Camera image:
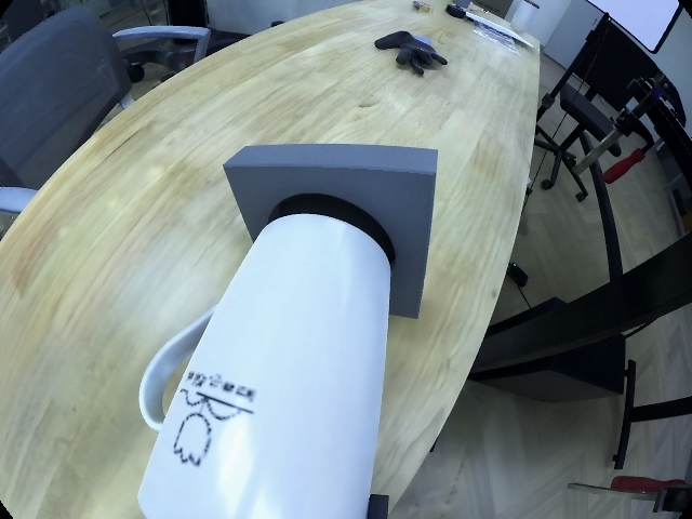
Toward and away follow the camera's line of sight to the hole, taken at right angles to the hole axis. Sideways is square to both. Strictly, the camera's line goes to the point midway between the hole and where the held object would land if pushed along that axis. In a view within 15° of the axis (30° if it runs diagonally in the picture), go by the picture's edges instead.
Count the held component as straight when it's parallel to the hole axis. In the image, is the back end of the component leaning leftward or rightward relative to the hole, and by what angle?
Rightward, 7°
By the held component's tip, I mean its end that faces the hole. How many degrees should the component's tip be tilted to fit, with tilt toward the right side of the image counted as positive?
7°
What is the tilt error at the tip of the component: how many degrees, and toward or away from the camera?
3° toward the camera
